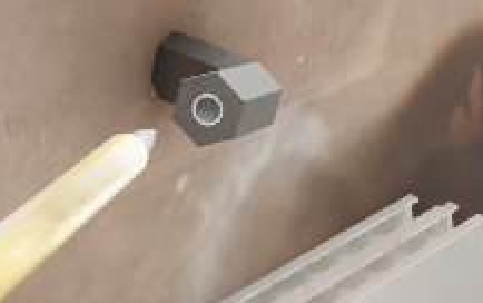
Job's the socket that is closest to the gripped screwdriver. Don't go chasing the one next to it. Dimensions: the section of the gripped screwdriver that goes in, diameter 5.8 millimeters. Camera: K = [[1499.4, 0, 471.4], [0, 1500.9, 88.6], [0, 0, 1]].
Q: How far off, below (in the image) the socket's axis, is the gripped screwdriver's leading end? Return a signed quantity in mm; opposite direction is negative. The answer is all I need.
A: 1
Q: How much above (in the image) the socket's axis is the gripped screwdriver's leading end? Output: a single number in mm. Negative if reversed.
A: -1
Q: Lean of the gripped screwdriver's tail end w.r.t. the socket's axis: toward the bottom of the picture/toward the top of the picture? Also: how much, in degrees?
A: 6° down
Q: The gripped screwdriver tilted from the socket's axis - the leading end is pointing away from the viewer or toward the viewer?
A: away
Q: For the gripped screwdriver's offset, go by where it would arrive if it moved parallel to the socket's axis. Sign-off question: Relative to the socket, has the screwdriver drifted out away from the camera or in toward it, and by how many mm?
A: Out away from the camera, 2 mm
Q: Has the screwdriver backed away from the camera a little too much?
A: Yes
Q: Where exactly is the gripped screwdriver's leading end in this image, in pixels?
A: (152, 133)
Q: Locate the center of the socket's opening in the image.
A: (207, 109)
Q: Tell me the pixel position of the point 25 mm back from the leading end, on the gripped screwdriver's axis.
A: (126, 154)
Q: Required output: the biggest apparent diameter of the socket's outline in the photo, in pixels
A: 27
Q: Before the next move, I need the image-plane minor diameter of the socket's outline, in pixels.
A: 25
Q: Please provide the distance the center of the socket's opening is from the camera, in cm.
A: 38.6 cm
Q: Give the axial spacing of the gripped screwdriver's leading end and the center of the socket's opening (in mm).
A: 31
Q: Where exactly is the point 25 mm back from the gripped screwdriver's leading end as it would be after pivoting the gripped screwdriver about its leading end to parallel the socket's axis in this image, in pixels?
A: (106, 148)
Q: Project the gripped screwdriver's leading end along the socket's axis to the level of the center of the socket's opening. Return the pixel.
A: (201, 117)
